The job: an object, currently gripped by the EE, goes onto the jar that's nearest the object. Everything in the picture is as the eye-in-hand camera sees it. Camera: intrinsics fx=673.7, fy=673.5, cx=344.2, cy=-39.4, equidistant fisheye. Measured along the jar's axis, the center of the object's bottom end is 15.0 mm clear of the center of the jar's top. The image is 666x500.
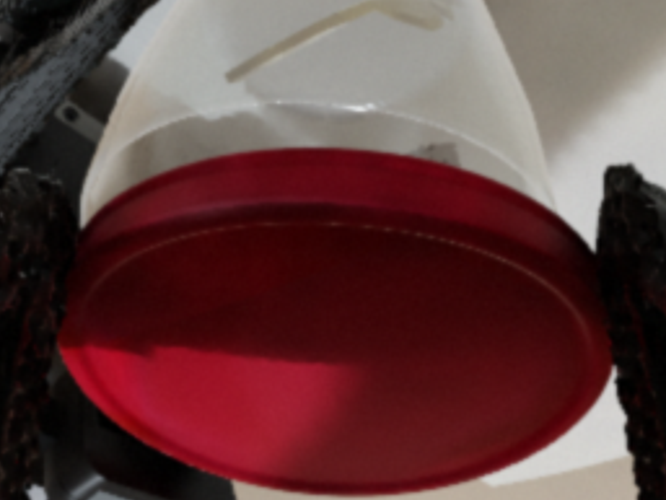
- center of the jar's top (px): (316, 272)
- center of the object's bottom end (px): (333, 352)
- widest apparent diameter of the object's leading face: 544 px
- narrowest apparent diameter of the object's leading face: 314 px
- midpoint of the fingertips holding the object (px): (330, 216)
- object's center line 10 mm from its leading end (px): (330, 398)
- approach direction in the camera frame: [0.03, -0.52, 0.86]
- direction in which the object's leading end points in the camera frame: [0.05, -0.39, 0.92]
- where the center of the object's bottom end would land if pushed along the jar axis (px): (337, 284)
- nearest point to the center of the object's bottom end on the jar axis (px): (311, 341)
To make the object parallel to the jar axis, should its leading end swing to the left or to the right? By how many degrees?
left, 1°
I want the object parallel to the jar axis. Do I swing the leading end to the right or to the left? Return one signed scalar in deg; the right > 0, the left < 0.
-1
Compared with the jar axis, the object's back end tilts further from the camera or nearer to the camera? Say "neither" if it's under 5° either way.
nearer
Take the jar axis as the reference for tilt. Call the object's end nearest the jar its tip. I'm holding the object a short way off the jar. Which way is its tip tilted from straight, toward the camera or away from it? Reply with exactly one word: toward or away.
away
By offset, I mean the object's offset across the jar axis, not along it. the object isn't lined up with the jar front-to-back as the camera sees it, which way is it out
back, away from the camera
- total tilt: 8°
